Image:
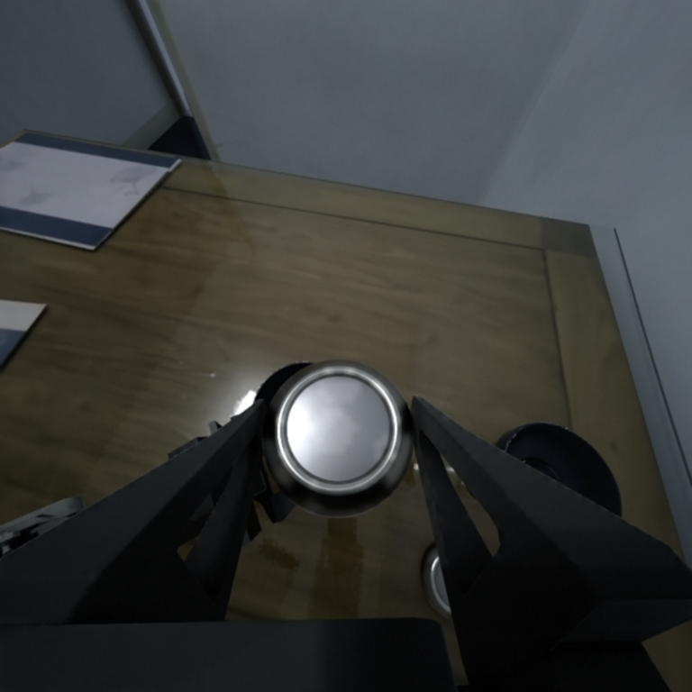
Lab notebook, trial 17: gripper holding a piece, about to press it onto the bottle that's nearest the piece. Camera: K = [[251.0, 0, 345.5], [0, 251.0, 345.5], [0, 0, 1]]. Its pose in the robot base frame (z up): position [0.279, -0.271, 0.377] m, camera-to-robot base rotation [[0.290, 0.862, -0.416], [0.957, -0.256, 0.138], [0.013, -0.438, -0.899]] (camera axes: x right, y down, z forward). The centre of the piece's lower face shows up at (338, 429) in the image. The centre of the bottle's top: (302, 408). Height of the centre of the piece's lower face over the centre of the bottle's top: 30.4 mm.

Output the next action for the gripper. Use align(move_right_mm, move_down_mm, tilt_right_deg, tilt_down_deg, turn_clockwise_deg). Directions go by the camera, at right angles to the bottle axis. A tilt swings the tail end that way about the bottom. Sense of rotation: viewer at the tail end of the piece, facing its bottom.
align(-21.5, -15.7, 0, 4, 0)
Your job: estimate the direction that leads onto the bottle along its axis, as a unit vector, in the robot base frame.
[0.00, 0.00, -1.00]
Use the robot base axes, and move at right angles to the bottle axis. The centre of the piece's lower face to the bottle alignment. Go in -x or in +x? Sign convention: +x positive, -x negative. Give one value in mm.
-21
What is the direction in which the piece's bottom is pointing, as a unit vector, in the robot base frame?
[0.07, -0.03, -1.00]
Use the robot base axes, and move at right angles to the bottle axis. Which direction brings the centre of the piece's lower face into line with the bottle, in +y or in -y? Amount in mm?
16 mm -y
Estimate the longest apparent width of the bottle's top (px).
109
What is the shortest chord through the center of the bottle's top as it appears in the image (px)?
100
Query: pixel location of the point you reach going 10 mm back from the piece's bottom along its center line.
(338, 424)
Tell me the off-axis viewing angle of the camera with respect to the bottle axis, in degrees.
15
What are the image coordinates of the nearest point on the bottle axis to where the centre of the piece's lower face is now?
(293, 394)
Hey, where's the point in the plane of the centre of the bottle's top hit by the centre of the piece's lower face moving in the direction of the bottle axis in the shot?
(339, 437)
